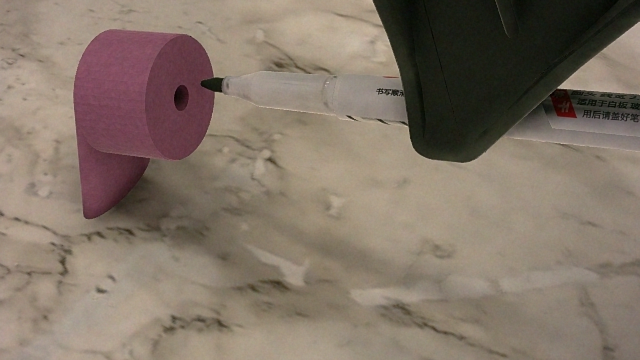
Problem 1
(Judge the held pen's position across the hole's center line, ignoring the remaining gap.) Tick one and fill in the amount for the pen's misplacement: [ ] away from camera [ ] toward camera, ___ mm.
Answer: Toward camera, 2 mm
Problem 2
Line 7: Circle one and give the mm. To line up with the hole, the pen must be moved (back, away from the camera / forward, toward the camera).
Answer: Back, away from the camera, 2 mm
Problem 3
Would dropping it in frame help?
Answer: Yes
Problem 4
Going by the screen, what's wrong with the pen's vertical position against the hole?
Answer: It's high
